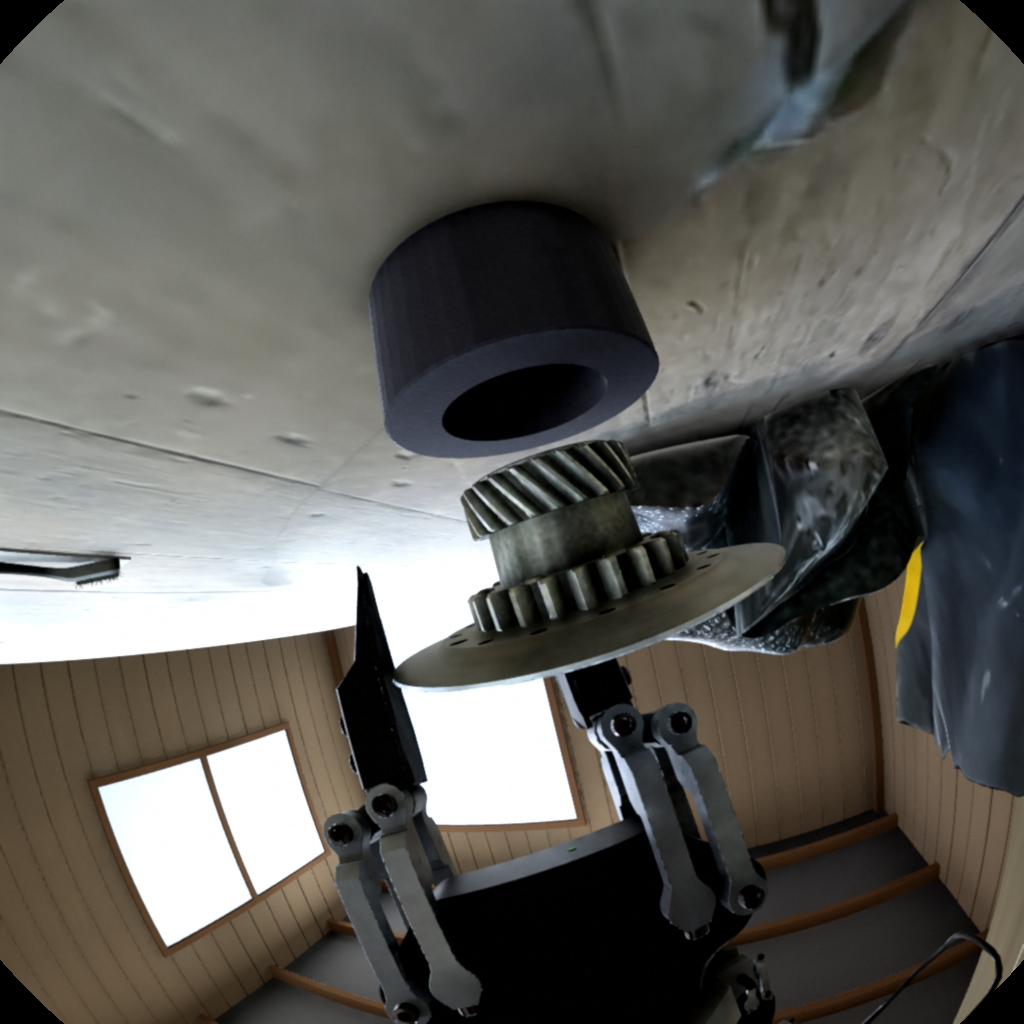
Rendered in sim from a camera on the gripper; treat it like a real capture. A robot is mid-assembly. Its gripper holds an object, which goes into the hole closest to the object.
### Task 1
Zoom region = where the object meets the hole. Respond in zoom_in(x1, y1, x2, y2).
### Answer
zoom_in(340, 300, 750, 710)
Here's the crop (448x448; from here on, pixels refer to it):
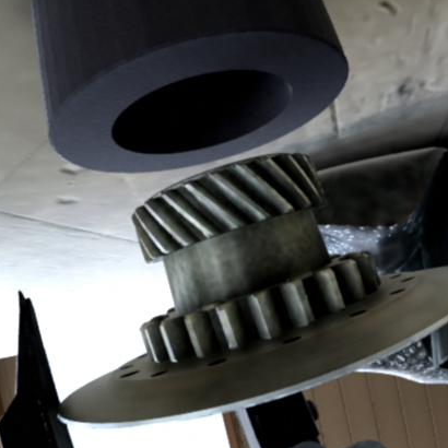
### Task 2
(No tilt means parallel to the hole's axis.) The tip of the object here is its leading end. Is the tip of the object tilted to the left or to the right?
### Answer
The tip is tilted to the left.
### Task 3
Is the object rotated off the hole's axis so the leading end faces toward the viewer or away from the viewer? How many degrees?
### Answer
5° toward
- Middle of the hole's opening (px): [202, 117]
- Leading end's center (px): [219, 182]
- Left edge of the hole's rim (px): [114, 141]
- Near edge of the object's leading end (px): [215, 164]
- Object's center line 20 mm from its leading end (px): [244, 258]
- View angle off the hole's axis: 67°
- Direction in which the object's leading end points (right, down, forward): [-0.31, -0.95, 0.10]
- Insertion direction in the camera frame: [-0.23, -0.96, 0.18]
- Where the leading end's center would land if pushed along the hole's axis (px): [202, 118]
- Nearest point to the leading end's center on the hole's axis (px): [220, 182]
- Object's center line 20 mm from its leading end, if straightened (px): [239, 259]
